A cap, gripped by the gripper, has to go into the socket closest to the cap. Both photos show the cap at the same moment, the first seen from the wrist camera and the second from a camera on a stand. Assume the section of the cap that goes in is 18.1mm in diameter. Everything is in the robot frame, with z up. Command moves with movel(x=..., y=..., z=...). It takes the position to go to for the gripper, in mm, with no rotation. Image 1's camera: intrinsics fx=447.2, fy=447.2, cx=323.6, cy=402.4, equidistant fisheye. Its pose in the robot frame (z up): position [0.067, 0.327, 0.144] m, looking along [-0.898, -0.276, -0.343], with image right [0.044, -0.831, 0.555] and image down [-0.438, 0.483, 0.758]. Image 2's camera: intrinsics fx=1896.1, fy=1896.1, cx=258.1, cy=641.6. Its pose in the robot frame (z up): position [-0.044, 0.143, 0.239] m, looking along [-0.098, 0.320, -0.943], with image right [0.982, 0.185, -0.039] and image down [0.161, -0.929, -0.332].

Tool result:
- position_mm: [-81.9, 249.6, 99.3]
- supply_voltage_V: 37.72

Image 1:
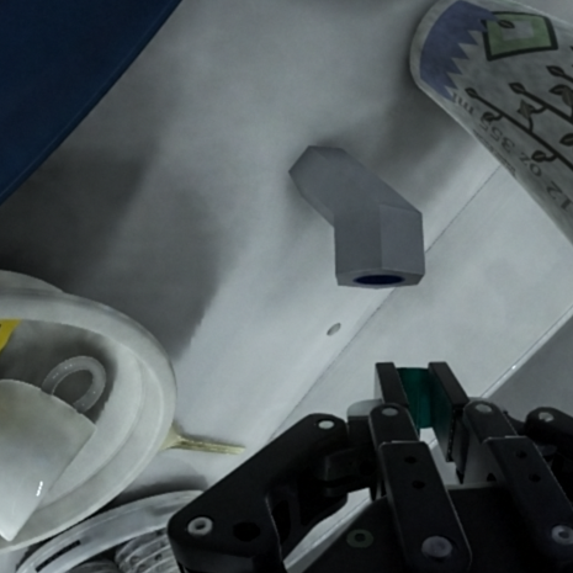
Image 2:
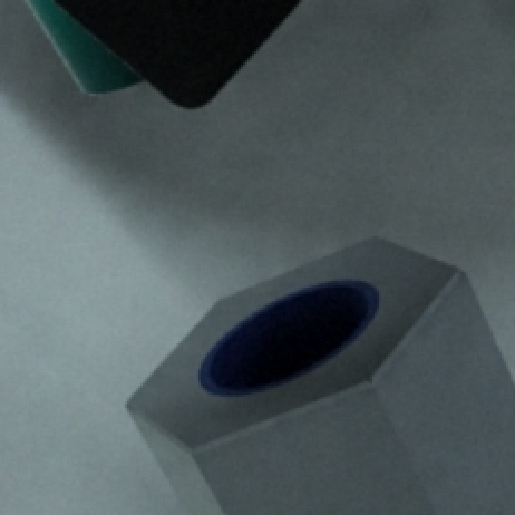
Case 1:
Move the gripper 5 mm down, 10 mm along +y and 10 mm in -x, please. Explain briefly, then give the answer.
Now at [-81.9, 249.6, 99.3]
Move by [-10.0, 10.0, -5.0]
x: -81.9 - 10.0 = -91.9
y: 249.6 + 10.0 = 259.6
z: 99.3 - 5.0 = 94.3
Final answer: movel(x=-91.9, y=259.6, z=94.3)
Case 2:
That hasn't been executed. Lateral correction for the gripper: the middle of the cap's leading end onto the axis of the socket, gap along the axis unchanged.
movel(x=-86.5, y=257.3, z=91.5)
